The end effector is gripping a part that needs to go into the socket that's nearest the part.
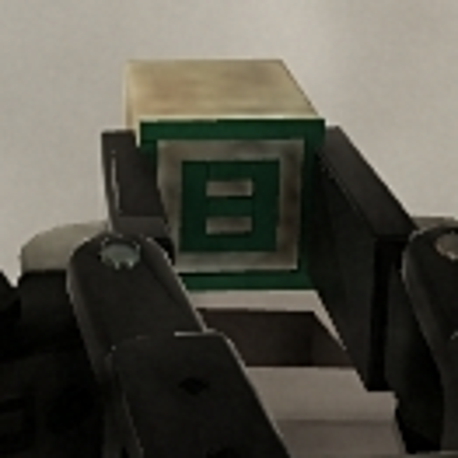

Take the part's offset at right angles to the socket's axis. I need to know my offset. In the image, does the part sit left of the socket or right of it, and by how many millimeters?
Left of it, 6.9 mm
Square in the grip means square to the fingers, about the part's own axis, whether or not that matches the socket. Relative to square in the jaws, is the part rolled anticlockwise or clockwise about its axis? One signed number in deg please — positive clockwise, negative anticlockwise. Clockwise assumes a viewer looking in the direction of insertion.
0
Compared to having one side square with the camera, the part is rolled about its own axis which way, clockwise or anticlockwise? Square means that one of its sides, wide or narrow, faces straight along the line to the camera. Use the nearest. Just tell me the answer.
anticlockwise
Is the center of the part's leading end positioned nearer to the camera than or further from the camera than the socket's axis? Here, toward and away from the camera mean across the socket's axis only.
nearer
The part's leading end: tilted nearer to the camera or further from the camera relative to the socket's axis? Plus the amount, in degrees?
15 degrees further
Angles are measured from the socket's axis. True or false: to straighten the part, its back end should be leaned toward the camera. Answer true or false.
false
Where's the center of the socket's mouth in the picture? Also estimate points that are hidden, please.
(250, 335)
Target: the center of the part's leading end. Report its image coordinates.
(212, 245)
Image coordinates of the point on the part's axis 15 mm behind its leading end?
(214, 162)
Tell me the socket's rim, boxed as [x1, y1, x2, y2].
[157, 306, 360, 369]
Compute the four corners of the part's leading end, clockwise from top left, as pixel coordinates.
(121, 206), (275, 204), (317, 290), (137, 293)
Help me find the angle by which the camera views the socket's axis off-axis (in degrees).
72
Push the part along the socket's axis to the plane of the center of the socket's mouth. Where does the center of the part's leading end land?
(209, 350)
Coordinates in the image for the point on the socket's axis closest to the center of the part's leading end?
(252, 235)
